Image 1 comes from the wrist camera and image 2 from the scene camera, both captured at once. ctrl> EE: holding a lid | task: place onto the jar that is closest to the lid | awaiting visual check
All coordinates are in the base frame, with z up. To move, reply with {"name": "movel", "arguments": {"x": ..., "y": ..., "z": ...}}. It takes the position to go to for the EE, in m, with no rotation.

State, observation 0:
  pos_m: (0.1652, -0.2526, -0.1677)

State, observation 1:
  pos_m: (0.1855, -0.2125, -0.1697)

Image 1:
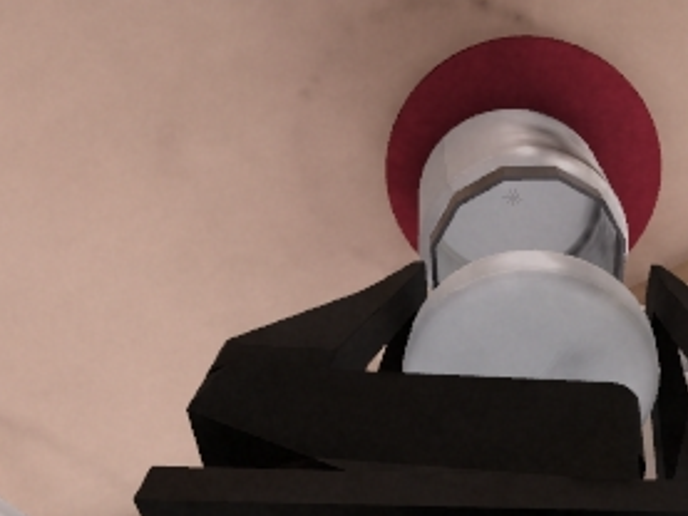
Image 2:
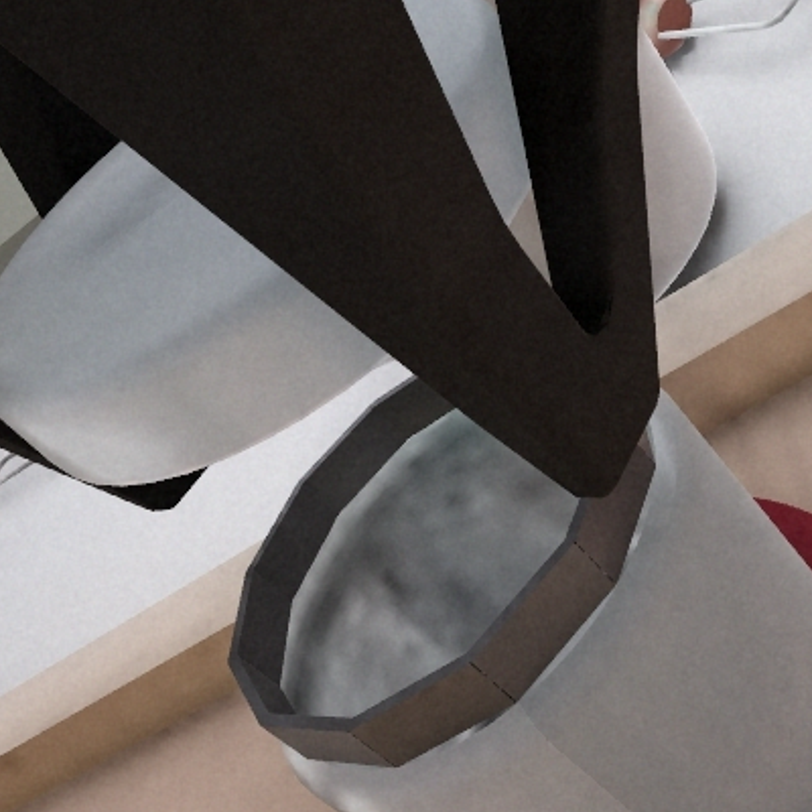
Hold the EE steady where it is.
{"name": "movel", "arguments": {"x": 0.1855, "y": -0.2125, "z": -0.1697}}
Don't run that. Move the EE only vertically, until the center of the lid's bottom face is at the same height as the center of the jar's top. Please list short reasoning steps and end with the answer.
Now at (0.1855, -0.2125, -0.1697)
Move by (0.0000, 0.0000, -0.0301)
x: 0.1855 + 0.0000 = 0.1855
y: -0.2125 + 0.0000 = -0.2125
z: -0.1697 - 0.0301 = -0.1998
=> {"name": "movel", "arguments": {"x": 0.1855, "y": -0.2125, "z": -0.1998}}
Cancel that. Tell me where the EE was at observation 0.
(0.1652, -0.2526, -0.1677)
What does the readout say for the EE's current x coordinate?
0.1855 m
